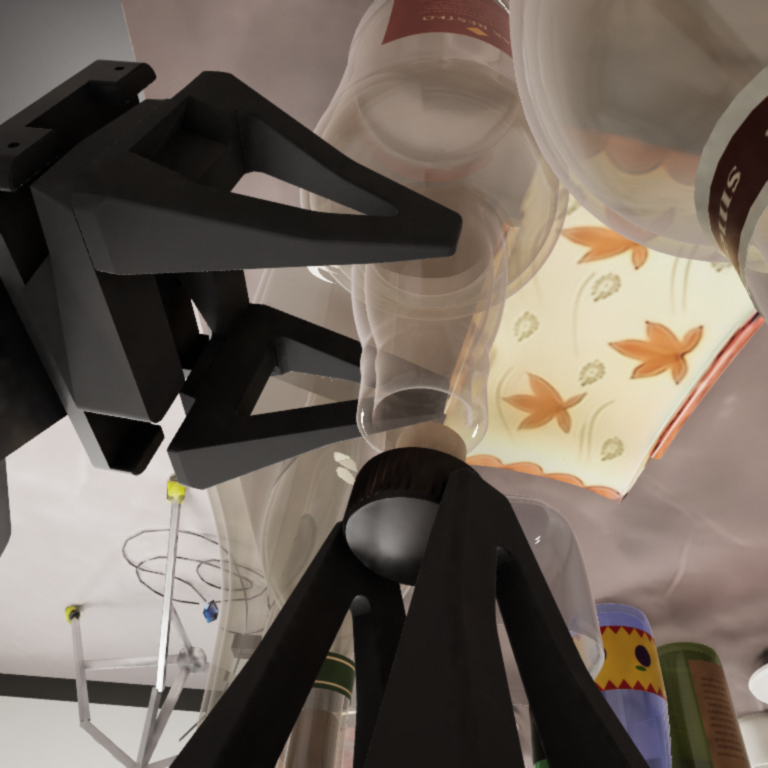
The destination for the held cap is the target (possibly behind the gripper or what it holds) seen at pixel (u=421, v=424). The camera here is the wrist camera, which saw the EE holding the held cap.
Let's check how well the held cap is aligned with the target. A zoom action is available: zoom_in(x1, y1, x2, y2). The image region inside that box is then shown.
zoom_in(320, 320, 580, 580)
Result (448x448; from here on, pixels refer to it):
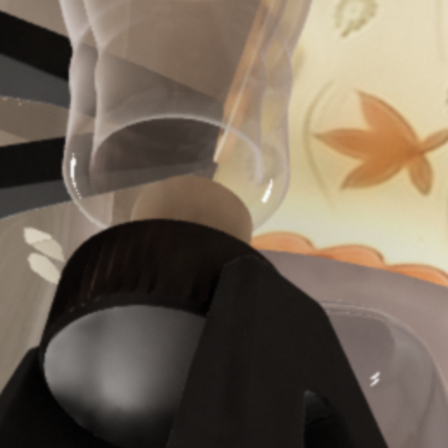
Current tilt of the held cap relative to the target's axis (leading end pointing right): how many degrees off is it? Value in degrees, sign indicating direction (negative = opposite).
6
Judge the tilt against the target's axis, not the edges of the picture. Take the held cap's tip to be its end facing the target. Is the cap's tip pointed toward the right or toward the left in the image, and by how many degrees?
Toward the right, 6°
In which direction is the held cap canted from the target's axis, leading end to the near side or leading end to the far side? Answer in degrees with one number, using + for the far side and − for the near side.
6
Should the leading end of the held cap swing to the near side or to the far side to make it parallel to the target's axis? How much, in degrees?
6° to the near side
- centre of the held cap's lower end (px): [193, 216]
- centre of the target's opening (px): [175, 180]
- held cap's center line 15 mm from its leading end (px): [176, 303]
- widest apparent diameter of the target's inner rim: 175 px
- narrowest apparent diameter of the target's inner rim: 117 px
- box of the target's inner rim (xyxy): [89, 118, 263, 236]
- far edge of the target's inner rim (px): [173, 236]
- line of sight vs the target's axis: 48°
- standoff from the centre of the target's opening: 6.2 mm
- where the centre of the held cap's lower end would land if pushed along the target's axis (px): [194, 181]
